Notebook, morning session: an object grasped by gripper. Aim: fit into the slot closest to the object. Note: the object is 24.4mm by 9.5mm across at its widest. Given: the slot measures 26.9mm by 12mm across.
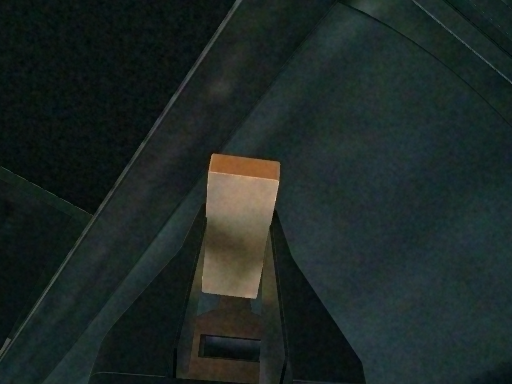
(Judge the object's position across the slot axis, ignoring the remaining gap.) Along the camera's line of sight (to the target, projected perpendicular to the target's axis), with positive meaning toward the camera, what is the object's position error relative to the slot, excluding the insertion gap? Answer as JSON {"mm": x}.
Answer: {"mm": -9.8}
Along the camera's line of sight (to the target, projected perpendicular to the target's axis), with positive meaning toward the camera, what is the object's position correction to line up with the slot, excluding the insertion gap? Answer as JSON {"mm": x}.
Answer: {"mm": 9.8}
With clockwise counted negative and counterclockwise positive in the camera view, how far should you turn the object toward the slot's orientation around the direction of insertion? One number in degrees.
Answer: +2°
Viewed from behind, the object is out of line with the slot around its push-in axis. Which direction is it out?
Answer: Clockwise
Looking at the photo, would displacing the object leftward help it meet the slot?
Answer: No
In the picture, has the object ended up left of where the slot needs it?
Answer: Yes
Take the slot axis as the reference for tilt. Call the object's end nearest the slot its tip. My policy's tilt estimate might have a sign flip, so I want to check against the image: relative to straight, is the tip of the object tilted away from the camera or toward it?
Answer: The tip is tilted away from the camera.
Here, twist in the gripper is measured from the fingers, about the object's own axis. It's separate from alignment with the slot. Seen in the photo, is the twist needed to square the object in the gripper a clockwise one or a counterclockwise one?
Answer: It's a counterclockwise twist.
